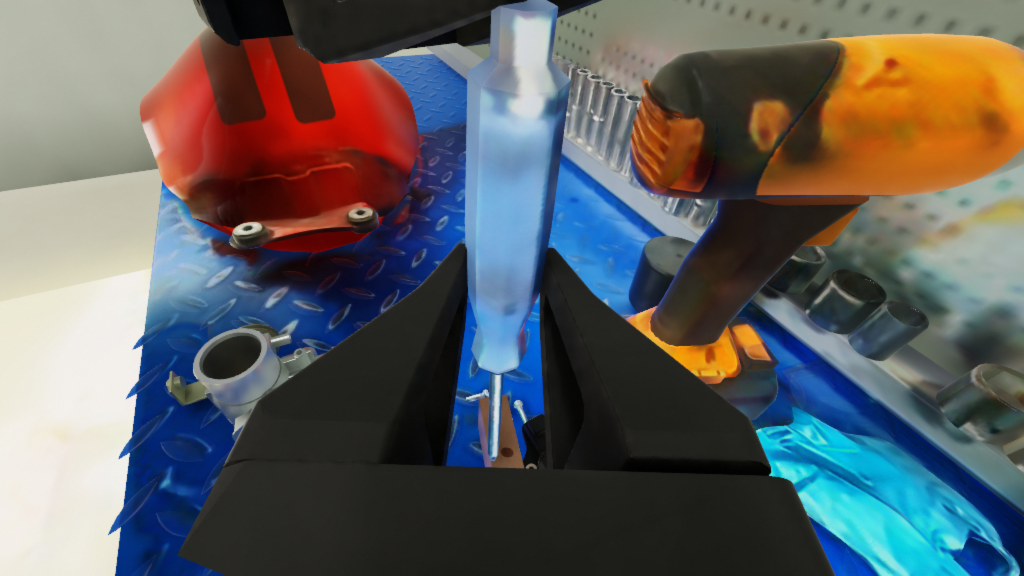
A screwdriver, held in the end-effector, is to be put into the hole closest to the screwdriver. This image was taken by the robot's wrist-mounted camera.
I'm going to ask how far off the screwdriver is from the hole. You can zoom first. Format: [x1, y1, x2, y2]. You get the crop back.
[470, 410, 570, 510]
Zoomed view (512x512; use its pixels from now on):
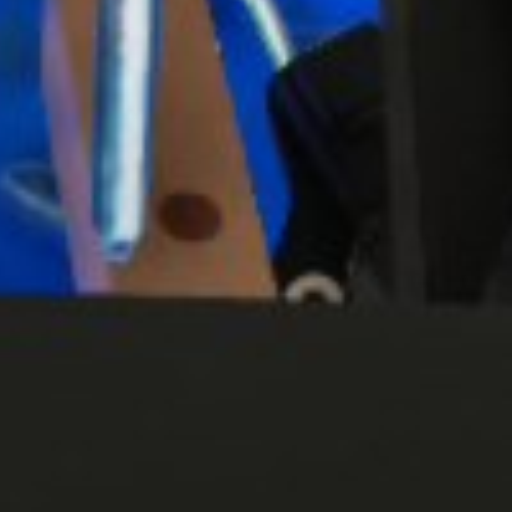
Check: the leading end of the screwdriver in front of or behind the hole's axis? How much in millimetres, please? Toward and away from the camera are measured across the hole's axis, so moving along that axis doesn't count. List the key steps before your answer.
Bottom at (116, 252), hole at (190, 217)
Gap along the axis ≈ 0.1 mm
Pushed straight in, it lands at (116, 253)
Its miss has a component of 45.2 px toward the viewer
Scale that way ≈ 9.28 px/mm
Offset = 45.2 / 9.28 = 4.9 mm
Answer: 4.9 mm in front
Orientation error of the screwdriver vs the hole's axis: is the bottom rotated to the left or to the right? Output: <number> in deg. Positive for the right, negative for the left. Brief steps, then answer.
Bottom at (116, 252)
50 mm back along its center line: (133, 27)
If it were straight, that would be at (136, 27)
The difference has a component of 3.2 px to the left
At about 11.1 px/mm, that's 3.2 / 11.1 = 0.3 mm
Its top leans asin(0.3 / 50) = 0° that way
Answer: 0
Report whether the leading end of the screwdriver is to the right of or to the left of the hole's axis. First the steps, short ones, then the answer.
Bottom at (116, 252), hole at (190, 217)
Gap along the axis ≈ 0.1 mm
Pushed straight in, it lands at (116, 253)
Its miss has a component of 68.7 px to the left
Scale that way ≈ 9.24 px/mm
Offset = 68.7 / 9.24 = 7.4 mm
Answer: Left
